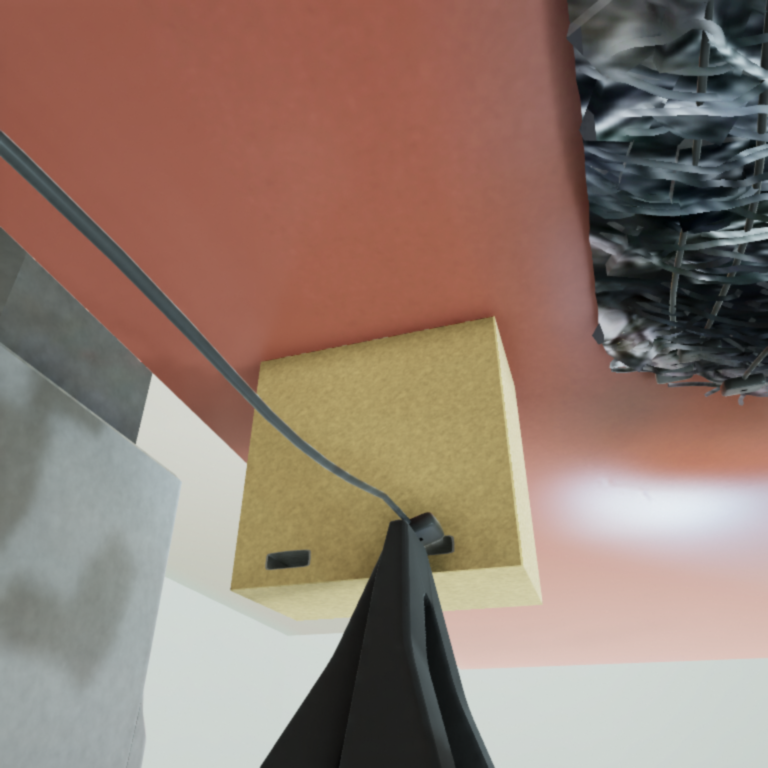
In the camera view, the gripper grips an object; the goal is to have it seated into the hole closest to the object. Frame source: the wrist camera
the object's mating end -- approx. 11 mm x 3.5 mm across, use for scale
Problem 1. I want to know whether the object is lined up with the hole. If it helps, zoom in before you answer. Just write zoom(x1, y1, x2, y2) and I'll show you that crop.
zoom(360, 470, 460, 570)
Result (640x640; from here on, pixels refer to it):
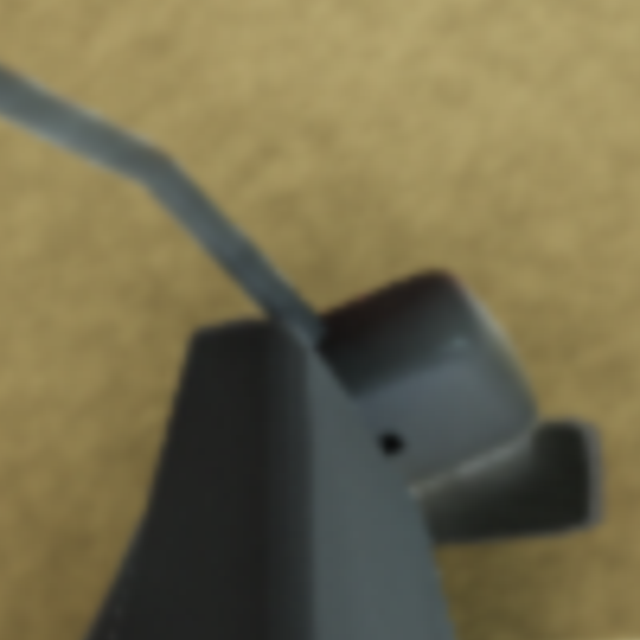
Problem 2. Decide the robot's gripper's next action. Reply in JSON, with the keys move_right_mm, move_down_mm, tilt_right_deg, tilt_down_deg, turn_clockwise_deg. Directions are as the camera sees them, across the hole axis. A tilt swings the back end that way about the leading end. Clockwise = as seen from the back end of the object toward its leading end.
{"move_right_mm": 0.1, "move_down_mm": 0.1, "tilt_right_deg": 1, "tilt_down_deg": 0, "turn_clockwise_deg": 18}
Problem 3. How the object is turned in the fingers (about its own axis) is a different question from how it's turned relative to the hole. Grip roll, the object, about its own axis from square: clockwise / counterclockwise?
Counterclockwise
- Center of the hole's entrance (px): (436, 486)
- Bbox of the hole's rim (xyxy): [286, 416, 592, 555]
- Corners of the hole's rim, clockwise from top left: (286, 446), (586, 416), (592, 527), (288, 555)
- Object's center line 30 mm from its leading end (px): (130, 161)
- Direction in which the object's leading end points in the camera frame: [0.33, 0.50, 0.80]
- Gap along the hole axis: 4 mm
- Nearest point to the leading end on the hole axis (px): (408, 453)
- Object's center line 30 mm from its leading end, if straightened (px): (141, 152)
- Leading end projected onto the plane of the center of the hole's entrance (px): (433, 484)
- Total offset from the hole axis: 0 mm
